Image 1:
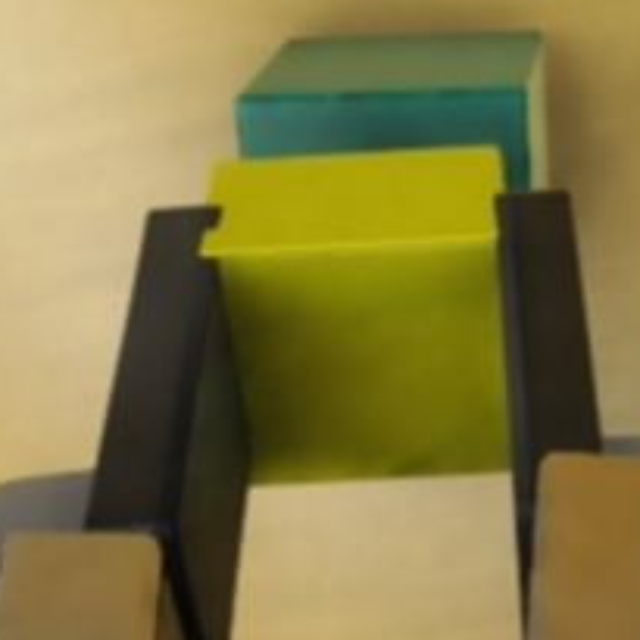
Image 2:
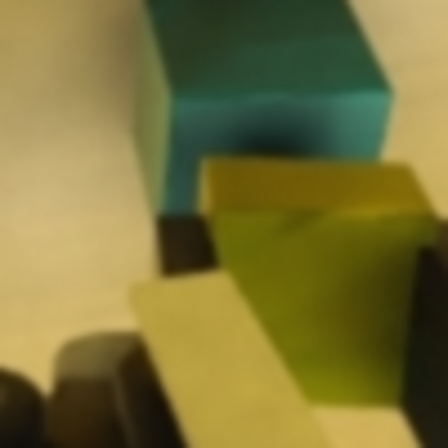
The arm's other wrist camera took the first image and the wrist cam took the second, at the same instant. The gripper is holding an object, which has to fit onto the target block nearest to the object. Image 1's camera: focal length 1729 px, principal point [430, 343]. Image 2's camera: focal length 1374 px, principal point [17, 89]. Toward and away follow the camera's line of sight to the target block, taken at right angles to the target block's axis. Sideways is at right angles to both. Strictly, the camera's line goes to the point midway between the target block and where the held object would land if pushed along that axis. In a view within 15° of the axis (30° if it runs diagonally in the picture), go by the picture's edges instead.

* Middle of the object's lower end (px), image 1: [366, 270]
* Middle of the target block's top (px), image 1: [387, 225]
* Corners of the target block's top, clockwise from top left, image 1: [230, 95], [527, 86], [538, 351], [258, 354]
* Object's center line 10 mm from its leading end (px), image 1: [365, 336]
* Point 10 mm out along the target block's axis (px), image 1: [373, 259]
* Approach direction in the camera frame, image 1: [0.12, -0.38, 0.92]
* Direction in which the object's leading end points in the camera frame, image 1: [-0.02, -0.61, 0.79]
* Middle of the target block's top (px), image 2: [272, 178]
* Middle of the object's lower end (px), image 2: [296, 252]
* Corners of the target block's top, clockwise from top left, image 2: [171, 100], [397, 90], [363, 248], [157, 258]
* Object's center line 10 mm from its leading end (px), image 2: [309, 292]
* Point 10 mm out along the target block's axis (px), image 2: [289, 228]
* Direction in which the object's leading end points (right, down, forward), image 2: [0.04, -0.36, 0.93]
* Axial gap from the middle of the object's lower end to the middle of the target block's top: 14.2 mm
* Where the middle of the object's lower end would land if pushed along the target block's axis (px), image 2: [271, 179]
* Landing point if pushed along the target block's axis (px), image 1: [388, 222]
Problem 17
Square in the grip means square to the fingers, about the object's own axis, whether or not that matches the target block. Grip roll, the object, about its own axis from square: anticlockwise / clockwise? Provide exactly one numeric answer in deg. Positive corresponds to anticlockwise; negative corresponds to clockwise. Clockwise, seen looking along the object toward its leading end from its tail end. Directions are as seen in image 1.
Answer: -1
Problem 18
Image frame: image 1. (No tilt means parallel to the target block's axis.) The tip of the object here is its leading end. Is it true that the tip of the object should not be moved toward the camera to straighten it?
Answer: Yes
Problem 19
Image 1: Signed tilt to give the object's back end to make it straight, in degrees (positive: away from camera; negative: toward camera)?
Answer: -11°
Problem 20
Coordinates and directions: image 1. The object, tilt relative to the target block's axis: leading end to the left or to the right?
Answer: Left
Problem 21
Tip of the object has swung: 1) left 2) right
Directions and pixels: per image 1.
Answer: 1
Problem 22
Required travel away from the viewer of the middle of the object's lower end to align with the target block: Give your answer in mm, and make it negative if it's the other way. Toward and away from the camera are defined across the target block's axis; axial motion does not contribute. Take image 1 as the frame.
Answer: 0.3
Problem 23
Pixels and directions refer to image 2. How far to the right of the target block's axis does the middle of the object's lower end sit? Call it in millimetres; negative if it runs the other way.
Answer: -0.2
